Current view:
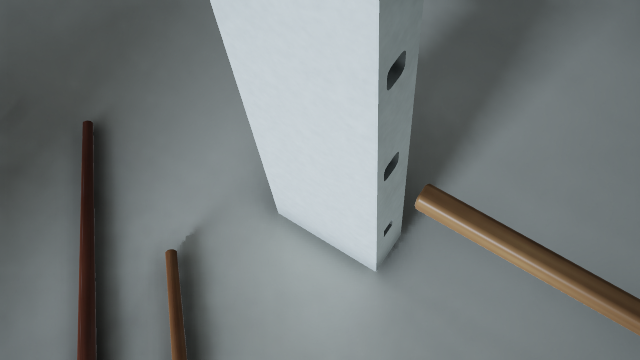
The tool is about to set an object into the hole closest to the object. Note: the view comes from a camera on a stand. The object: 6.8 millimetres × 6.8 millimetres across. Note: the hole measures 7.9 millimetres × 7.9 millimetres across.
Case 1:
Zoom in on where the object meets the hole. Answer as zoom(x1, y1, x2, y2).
zoom(320, 70, 530, 280)
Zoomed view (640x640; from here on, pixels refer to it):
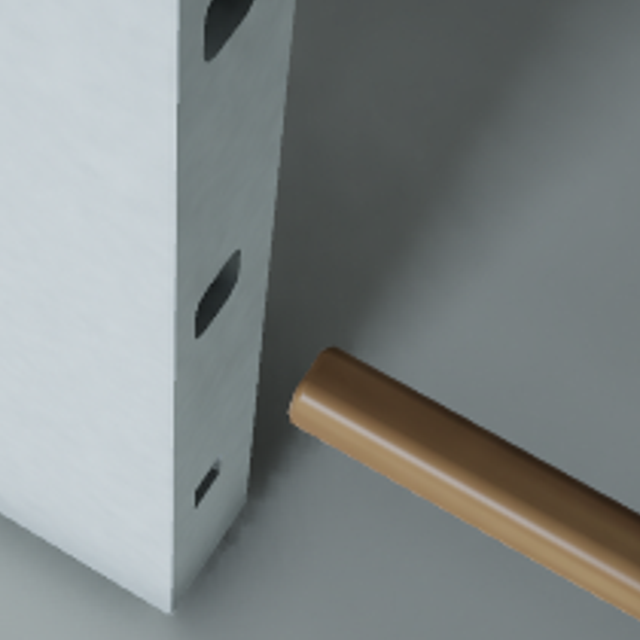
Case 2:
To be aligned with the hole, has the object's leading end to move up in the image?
yes
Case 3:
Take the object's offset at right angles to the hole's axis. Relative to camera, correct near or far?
Far
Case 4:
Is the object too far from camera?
No
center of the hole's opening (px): (217, 294)
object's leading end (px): (305, 380)
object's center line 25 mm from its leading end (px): (564, 524)
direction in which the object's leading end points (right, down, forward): [-0.84, -0.49, 0.25]
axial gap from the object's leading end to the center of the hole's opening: 11.6 mm
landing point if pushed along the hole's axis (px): (193, 319)
